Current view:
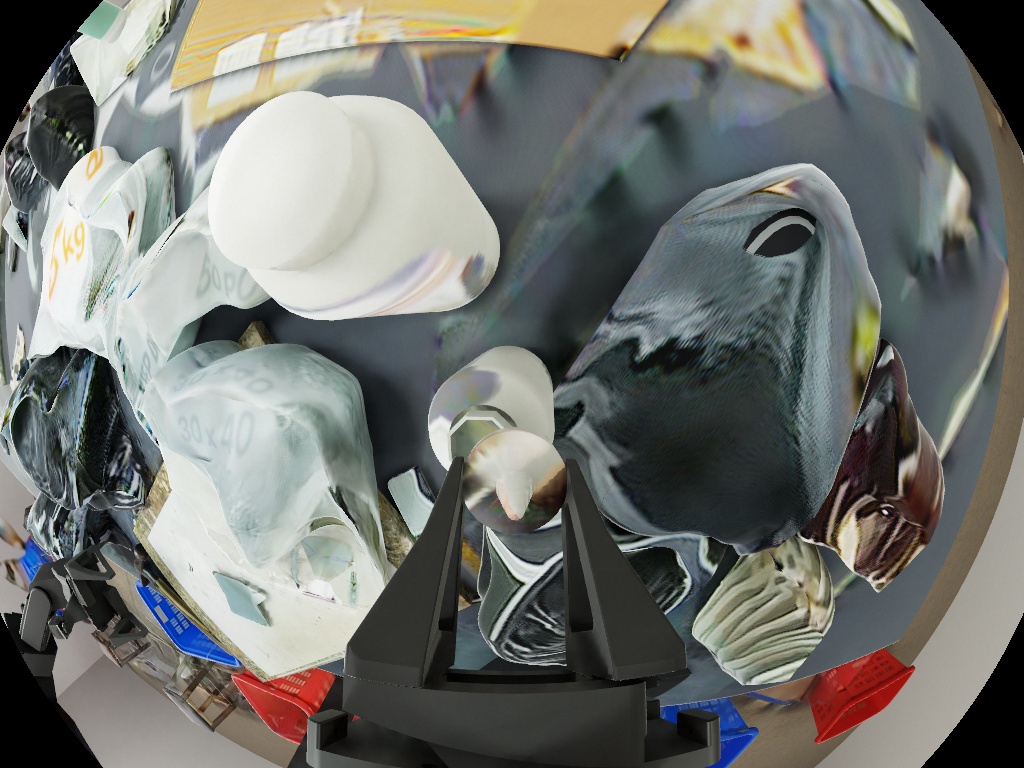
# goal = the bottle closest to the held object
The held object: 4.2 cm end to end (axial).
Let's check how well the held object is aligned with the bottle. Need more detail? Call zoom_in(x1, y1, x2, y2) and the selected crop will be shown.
zoom_in(420, 310, 670, 560)
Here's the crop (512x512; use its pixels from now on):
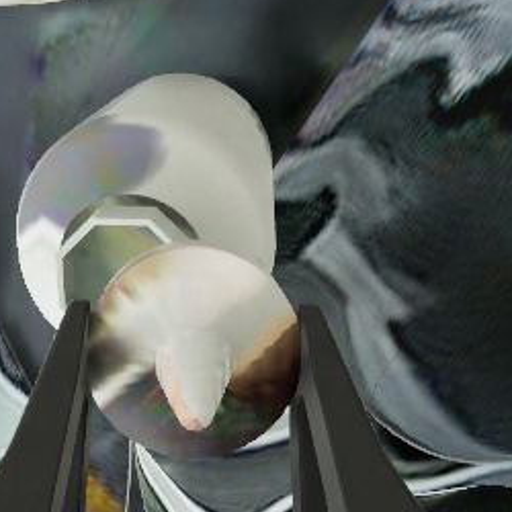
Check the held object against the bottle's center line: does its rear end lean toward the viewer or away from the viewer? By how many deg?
Toward, 11°
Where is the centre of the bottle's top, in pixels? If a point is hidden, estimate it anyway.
(123, 284)
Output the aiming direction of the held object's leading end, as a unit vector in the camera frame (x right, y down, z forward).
[0.00, -0.02, 1.00]
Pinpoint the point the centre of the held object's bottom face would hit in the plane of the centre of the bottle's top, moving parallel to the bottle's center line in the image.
(202, 289)
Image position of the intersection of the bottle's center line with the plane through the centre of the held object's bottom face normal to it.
(101, 332)
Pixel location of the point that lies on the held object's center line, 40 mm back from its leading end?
(195, 413)
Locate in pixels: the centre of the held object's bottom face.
(192, 338)
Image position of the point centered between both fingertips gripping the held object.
(194, 317)
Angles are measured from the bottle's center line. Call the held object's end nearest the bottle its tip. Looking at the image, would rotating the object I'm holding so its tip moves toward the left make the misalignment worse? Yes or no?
Yes
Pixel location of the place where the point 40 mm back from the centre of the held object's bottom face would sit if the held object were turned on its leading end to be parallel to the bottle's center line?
(169, 459)
